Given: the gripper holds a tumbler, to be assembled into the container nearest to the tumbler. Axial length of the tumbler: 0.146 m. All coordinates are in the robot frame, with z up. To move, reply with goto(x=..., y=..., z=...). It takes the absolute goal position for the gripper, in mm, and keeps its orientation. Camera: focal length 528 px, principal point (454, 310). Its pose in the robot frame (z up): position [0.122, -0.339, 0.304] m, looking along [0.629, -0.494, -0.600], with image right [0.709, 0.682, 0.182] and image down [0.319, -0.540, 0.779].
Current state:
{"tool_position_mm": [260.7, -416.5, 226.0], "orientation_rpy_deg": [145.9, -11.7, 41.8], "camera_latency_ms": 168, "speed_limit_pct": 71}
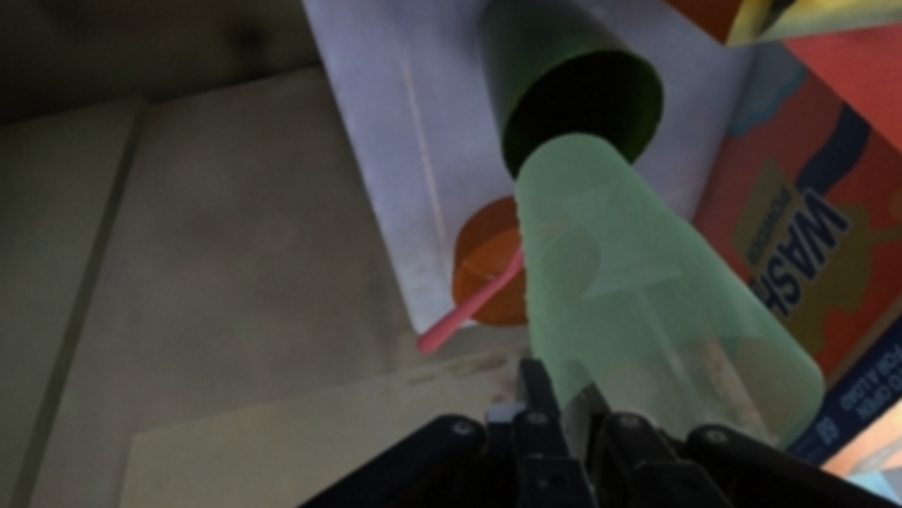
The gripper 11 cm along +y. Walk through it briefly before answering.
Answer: Now at [260.7, -416.5, 226.0]
Move by [0.0, 110.0, 0.0]
x: 260.7 + 0.0 = 260.7
y: -416.5 + 110.0 = -306.5
z: 226.0 + 0.0 = 226.0
Answer: goto(x=260.7, y=-306.5, z=226.0)
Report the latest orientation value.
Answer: [145.9, -11.7, 41.8]
